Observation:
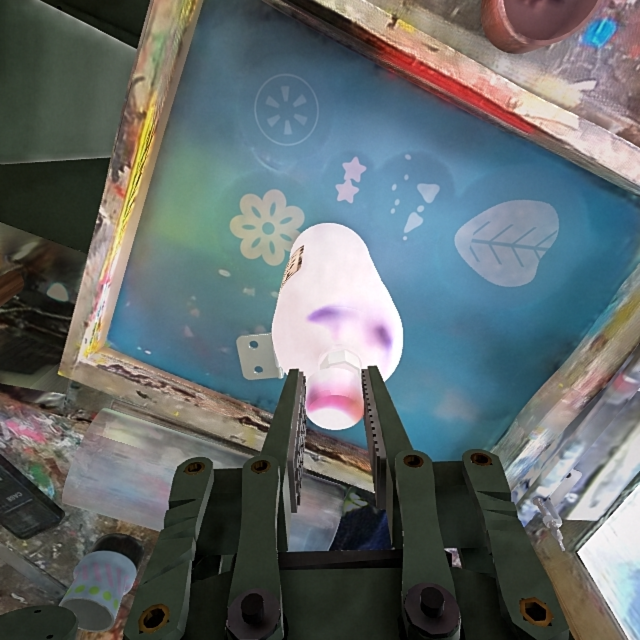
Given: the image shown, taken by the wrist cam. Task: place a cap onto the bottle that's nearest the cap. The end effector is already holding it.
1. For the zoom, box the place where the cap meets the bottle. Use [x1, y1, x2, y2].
[280, 330, 390, 440]
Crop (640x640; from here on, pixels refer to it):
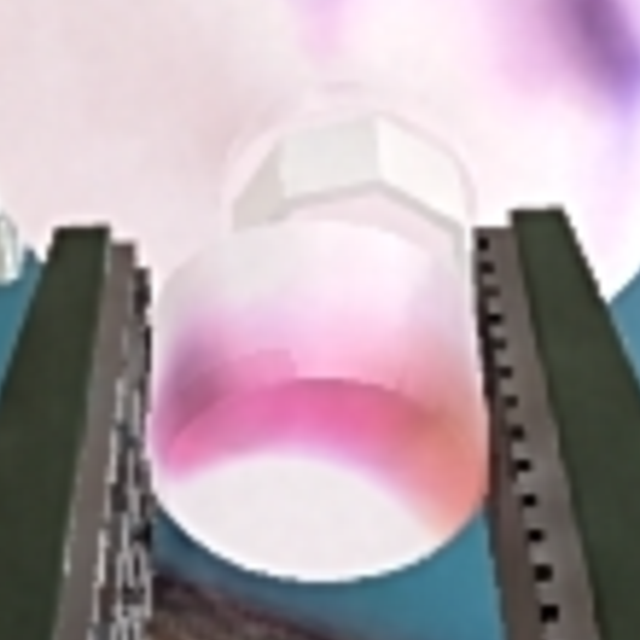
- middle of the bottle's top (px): (356, 290)
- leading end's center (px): (313, 337)
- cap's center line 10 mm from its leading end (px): (317, 427)
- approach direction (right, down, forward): [0.01, -0.39, 0.92]
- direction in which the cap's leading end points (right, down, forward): [0.00, -0.59, 0.80]
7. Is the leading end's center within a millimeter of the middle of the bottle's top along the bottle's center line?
no
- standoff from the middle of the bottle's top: 12.3 mm
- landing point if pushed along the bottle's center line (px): (310, 261)
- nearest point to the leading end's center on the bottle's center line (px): (362, 366)
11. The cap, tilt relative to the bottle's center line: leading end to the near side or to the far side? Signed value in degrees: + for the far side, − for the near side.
-14
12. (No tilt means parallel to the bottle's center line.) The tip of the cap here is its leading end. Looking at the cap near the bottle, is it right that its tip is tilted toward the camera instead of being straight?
Yes
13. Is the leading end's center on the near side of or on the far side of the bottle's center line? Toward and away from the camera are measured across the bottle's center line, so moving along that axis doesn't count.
near side
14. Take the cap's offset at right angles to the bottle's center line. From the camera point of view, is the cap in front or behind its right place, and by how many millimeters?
In front, 3.2 mm
